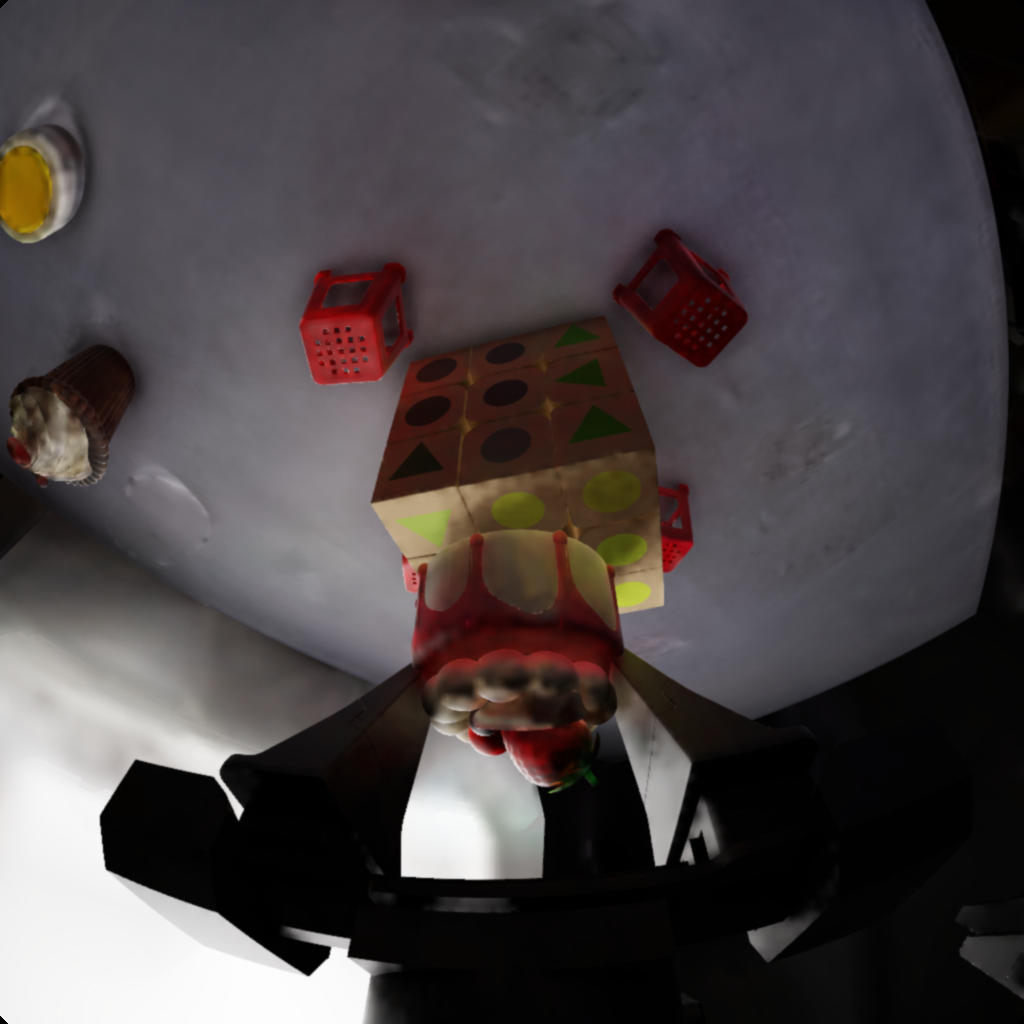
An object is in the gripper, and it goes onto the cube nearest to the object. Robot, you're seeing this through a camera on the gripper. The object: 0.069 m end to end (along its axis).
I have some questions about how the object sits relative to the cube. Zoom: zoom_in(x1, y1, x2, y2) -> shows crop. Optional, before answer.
zoom_in(190, 260, 810, 880)
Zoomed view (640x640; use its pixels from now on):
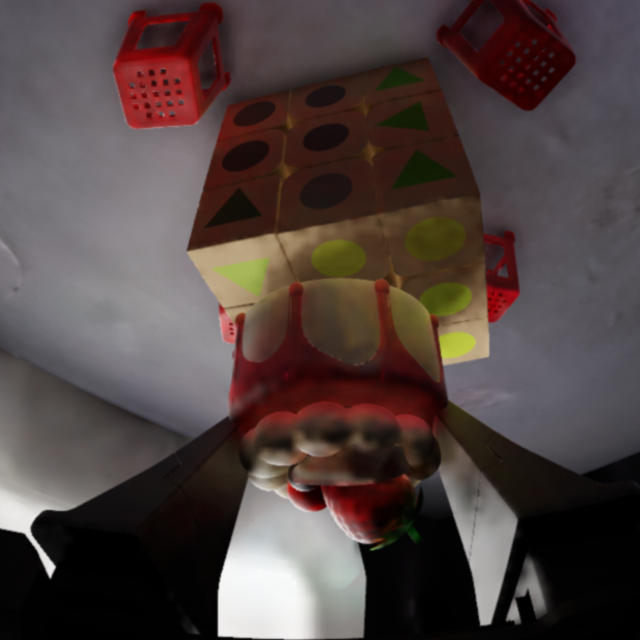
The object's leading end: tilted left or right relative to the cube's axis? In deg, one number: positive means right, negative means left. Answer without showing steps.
-1
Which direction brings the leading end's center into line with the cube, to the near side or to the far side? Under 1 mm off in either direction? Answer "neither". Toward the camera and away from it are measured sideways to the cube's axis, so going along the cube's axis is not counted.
neither
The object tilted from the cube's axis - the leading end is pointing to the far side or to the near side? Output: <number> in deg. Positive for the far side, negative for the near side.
0
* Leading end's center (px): [334, 338]
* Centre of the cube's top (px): [359, 315]
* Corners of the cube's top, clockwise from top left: [183, 252], [484, 192], [490, 359], [279, 391]
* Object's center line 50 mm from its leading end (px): [339, 484]
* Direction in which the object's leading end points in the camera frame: [-0.03, -0.73, 0.68]
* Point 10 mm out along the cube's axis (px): [361, 339]
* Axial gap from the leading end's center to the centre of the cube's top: 0.0093 m
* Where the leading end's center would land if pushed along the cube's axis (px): [333, 315]
